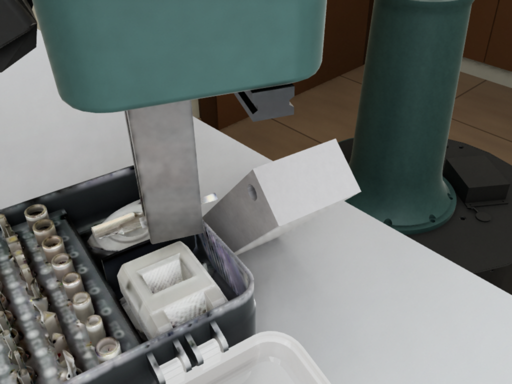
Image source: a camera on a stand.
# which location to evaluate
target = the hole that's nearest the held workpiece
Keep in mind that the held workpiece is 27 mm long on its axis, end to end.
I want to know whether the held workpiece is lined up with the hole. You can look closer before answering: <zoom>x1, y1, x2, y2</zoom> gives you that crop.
<zoom>190, 130, 290, 230</zoom>
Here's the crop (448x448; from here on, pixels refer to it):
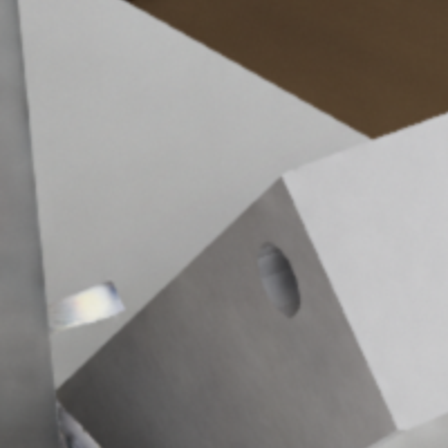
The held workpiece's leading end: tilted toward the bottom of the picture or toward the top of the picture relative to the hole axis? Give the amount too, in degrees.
0°
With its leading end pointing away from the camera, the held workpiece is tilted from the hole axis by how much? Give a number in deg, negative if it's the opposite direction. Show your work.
If it were straight, the held workpiece would be seen about 69° from end-on
It's seen about 88° from end-on
Its rear end leans 88 - 69 = 19° further from the camera, so its leading end points nearer to the camera
Answer: -19
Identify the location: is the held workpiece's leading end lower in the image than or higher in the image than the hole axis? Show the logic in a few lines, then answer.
Leading end at (117, 293), hole at (278, 279)
Gap along the axis ≈ 12.9 mm
Pushed straight in, it lands at (259, 240)
Its miss has a component of 43.4 px toward the top of the picture
Scale that way ≈ 12.59 px/mm
Offset = 43.4 / 12.59 = 3.4 mm
Answer: higher
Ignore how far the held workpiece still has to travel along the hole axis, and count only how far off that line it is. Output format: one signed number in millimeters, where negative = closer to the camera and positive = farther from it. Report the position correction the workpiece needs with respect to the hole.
-0.8
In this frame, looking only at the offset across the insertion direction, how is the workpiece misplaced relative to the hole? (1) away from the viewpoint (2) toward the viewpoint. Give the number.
1
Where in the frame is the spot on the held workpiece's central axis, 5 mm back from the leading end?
(56, 317)
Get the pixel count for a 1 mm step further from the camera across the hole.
5.3
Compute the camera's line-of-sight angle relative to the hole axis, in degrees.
65
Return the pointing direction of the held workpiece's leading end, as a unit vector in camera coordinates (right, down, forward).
[0.93, -0.36, 0.11]
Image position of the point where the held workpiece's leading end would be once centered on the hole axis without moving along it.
(137, 334)
